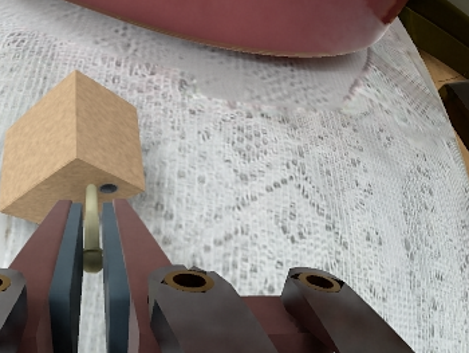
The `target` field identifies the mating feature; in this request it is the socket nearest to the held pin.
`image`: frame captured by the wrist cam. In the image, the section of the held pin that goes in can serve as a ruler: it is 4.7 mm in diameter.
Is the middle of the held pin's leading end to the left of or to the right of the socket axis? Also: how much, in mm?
5.6 mm left
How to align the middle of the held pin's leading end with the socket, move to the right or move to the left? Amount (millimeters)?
5.6 mm right
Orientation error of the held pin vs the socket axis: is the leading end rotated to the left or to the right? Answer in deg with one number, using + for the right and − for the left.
+1.1
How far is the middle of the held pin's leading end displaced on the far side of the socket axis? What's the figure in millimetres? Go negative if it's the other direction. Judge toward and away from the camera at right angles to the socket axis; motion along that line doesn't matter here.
-2.7
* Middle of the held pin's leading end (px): [91, 185]
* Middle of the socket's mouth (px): [108, 188]
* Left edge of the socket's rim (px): [99, 189]
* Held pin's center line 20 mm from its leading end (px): [92, 241]
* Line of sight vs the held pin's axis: 58.8 degrees
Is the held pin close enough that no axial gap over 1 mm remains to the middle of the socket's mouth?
Yes
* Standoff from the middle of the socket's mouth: 0.2 mm
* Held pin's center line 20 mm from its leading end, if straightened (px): [93, 242]
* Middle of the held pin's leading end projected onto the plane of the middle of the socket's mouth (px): [91, 185]
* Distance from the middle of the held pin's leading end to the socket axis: 6.2 mm
